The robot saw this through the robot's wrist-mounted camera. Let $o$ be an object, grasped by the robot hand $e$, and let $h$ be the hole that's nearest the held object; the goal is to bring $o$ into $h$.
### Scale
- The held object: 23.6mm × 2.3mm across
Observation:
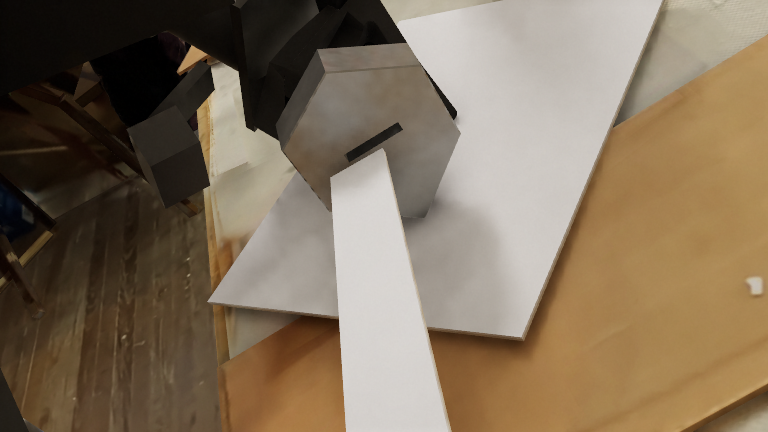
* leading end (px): (357, 165)
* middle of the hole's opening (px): (373, 142)
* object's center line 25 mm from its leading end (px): (361, 191)
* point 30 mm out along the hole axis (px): (389, 181)
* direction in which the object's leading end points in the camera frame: [-0.09, -0.44, 0.90]
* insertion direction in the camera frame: [-0.21, -0.56, 0.80]
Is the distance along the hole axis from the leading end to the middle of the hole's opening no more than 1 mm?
no
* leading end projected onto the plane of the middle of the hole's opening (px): (351, 148)
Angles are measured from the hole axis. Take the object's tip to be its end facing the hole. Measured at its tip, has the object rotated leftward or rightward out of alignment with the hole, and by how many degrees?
Rightward, 4°
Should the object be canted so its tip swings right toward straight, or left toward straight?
Left
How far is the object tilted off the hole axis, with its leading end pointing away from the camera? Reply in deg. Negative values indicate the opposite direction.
11
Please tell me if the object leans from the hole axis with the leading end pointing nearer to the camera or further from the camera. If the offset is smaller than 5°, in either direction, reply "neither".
further
